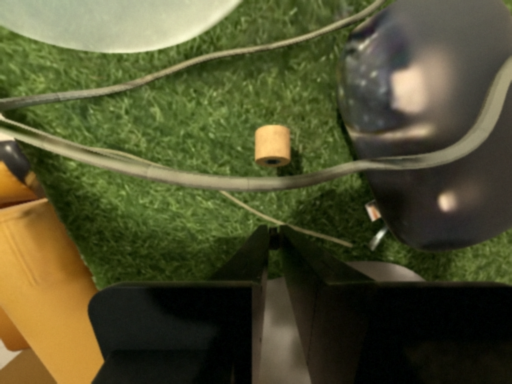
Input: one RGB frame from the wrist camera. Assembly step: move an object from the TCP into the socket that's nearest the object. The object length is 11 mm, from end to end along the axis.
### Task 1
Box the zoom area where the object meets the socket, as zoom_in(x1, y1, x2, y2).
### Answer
zoom_in(200, 120, 340, 260)
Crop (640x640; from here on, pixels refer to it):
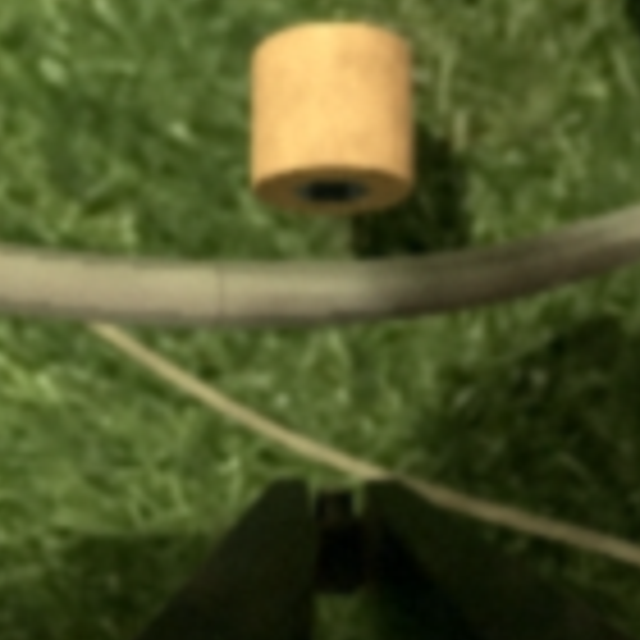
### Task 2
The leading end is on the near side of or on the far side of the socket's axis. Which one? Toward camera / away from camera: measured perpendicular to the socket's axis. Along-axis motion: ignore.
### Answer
far side
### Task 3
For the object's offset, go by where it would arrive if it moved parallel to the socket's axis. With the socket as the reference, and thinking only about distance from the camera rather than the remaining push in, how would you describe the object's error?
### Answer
Further from the camera than the target
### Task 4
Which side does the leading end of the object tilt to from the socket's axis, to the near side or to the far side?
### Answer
near side
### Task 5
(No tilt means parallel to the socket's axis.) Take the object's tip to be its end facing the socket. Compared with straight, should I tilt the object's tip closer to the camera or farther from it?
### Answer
Farther from the camera.
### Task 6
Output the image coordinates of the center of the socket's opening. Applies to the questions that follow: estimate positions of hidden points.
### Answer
(331, 191)
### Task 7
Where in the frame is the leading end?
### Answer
(334, 488)
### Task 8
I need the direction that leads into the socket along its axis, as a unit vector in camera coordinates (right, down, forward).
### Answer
[0.01, -0.99, 0.15]
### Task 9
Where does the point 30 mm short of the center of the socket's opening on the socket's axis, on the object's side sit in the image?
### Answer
(331, 447)
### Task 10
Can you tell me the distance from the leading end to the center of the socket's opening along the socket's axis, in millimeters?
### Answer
34.6 mm
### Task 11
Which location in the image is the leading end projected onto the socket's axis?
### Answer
(331, 489)
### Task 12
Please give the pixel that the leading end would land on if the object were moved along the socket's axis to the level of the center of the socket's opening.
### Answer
(335, 202)
